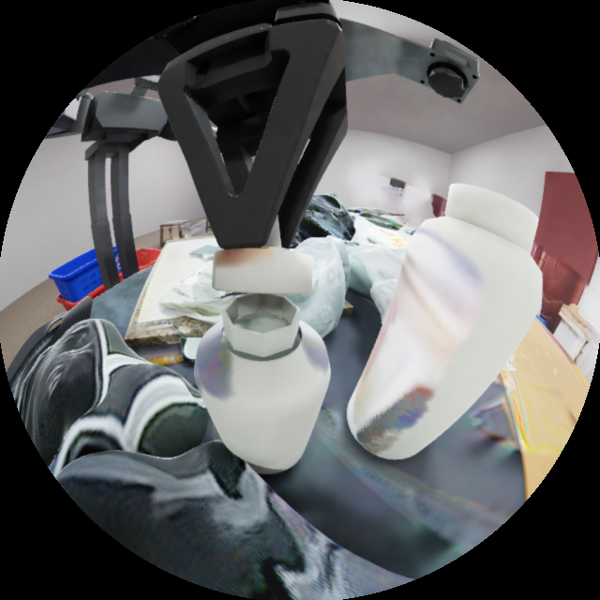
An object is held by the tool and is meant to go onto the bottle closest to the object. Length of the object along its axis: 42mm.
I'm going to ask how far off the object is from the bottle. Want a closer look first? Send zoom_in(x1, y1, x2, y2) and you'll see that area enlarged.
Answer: zoom_in(180, 200, 340, 360)
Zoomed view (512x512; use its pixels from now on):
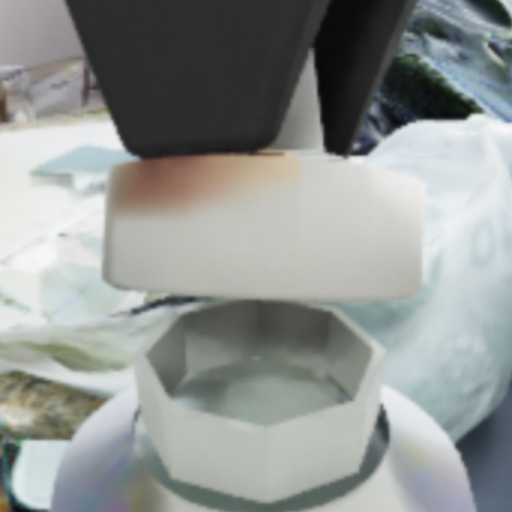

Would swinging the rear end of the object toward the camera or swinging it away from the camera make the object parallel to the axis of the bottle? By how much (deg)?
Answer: Toward, 25°

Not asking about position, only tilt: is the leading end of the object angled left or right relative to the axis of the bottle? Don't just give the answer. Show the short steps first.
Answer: Leading end at (261, 290)
10 mm back along its center line: (265, 204)
If it were straight, that would be at (262, 209)
The difference has a component of 2.8 px right
At about 8.81 px/mm, that's 2.8 / 8.81 = 0.3 mm
Its rear end leans asin(0.3 / 10) = 2° that way, so its leading end points left
So: Left

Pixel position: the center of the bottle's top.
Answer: (260, 352)

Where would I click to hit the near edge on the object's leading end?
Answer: (264, 300)

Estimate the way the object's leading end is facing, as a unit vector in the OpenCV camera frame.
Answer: [-0.05, 0.99, 0.09]

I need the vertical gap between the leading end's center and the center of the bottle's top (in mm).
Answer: 8.7 mm

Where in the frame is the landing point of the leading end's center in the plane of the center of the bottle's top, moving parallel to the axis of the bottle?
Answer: (261, 352)
